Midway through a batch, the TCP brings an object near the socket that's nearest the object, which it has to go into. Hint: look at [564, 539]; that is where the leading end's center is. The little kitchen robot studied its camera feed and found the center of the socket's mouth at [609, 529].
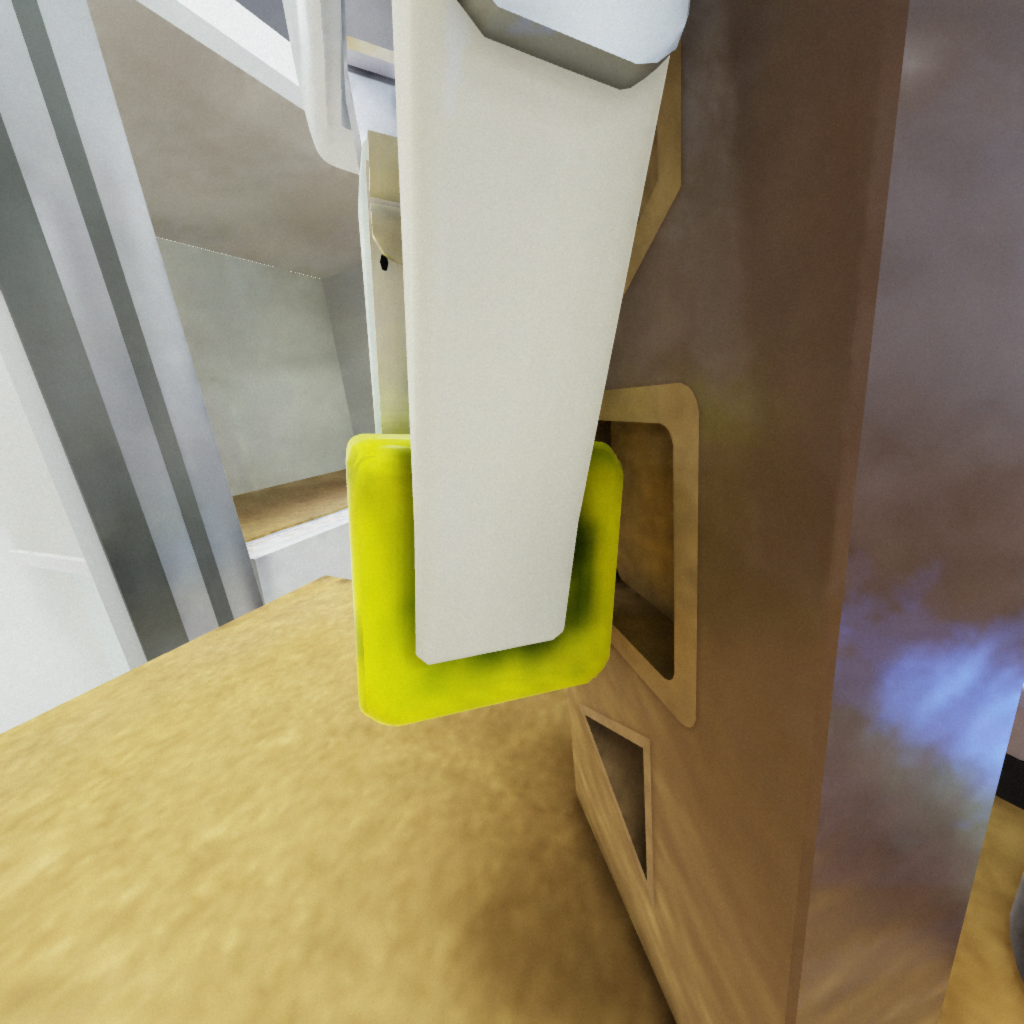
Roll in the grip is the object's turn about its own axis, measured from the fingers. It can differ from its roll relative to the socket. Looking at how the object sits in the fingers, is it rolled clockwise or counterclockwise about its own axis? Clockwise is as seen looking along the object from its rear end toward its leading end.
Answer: Counterclockwise
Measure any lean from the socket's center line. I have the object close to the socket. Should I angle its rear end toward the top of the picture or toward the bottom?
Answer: Bottom
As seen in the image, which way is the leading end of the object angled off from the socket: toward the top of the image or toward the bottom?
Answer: bottom
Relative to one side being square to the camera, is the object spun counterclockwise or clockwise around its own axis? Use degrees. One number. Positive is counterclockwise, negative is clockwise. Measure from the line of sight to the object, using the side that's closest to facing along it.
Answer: -17
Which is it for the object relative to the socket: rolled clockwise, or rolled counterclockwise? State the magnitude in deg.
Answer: 1° counterclockwise
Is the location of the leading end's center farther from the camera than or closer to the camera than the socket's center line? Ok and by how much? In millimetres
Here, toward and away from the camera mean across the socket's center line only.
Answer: 0.3 mm farther
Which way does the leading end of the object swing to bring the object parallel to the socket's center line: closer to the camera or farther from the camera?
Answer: Closer
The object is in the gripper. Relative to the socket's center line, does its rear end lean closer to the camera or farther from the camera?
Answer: Closer
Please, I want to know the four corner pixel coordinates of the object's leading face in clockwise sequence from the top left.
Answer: [528, 437], [633, 445], [614, 682], [523, 594]
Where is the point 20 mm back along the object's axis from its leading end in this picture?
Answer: [451, 548]
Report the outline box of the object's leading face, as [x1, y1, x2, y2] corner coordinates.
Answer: [523, 437, 633, 682]
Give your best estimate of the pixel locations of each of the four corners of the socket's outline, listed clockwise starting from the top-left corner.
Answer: [563, 418], [673, 423], [674, 689], [575, 585]
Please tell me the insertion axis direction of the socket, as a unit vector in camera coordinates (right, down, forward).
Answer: [0.97, -0.16, 0.20]
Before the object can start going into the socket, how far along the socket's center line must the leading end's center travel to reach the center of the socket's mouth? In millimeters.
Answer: 8.5 mm
